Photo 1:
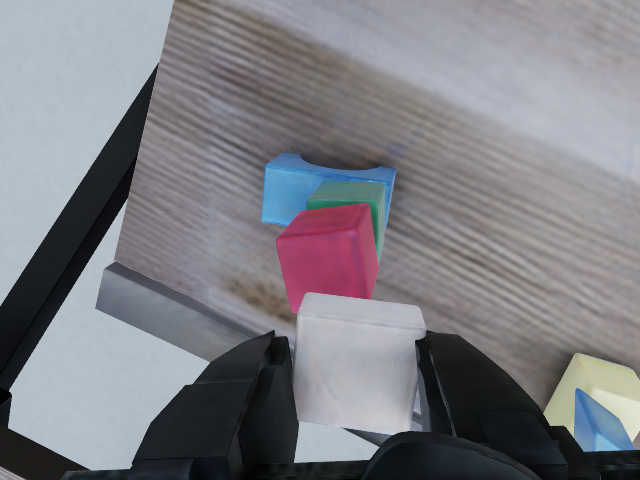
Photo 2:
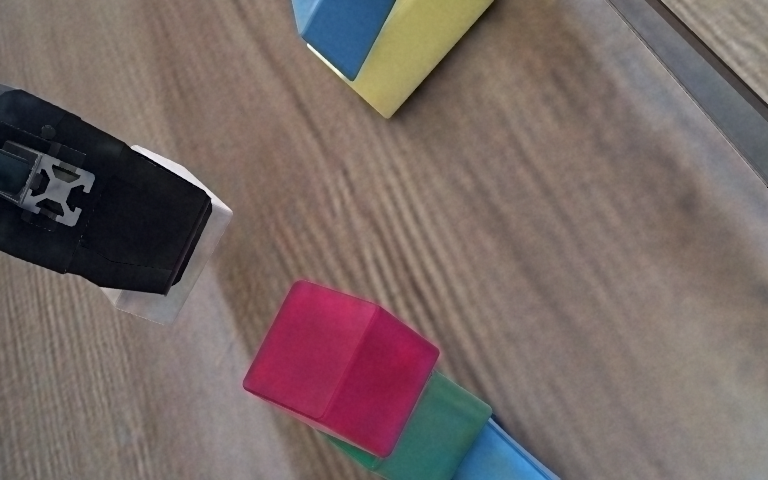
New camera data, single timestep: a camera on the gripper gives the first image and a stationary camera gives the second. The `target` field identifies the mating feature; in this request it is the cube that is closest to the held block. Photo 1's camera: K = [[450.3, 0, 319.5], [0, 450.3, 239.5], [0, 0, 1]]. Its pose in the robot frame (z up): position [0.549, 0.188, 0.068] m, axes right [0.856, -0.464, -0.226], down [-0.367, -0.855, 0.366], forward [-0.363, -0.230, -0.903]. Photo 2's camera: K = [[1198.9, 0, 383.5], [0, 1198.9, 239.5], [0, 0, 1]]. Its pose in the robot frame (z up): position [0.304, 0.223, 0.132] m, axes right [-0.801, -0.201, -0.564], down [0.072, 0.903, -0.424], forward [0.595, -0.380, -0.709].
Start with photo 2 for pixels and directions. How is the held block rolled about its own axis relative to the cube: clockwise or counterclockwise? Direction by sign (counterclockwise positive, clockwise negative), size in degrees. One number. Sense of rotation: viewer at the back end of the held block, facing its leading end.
-15

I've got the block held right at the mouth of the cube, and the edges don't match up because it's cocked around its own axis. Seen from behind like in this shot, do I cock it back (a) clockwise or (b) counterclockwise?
b

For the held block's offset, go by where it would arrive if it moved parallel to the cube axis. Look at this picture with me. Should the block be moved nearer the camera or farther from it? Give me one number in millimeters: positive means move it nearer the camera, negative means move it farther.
+17.0 mm

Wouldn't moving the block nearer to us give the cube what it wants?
Yes

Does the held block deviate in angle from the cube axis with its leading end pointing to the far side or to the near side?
Near side

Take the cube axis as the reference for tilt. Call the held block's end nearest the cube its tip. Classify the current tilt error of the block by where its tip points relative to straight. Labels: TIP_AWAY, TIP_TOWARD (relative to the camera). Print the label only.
TIP_TOWARD

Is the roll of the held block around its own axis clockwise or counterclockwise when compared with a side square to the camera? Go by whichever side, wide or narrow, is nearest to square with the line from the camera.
Clockwise

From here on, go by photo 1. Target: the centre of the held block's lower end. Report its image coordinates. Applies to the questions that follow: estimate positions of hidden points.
[355, 347]

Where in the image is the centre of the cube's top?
[321, 274]

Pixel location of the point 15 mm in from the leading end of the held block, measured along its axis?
[354, 376]

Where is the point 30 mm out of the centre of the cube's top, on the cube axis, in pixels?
[298, 320]

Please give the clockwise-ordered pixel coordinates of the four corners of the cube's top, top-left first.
[272, 237], [357, 229], [370, 311], [290, 314]

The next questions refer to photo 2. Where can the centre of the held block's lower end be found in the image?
[179, 244]

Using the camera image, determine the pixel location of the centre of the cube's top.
[305, 346]

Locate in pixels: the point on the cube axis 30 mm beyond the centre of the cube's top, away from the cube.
[222, 296]

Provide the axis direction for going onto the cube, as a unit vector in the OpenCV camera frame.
[0.56, 0.42, 0.71]

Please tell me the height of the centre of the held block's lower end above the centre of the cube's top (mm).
34.4 mm

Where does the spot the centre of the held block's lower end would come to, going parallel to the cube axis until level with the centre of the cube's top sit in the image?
[274, 303]

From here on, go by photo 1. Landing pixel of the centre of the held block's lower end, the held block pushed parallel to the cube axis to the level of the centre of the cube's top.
[371, 289]

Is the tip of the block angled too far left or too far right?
Too far left

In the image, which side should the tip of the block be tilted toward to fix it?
Right

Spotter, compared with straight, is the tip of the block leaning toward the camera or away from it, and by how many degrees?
Away from the camera, 11°

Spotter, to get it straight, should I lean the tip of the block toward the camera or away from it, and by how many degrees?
Toward the camera, 11°
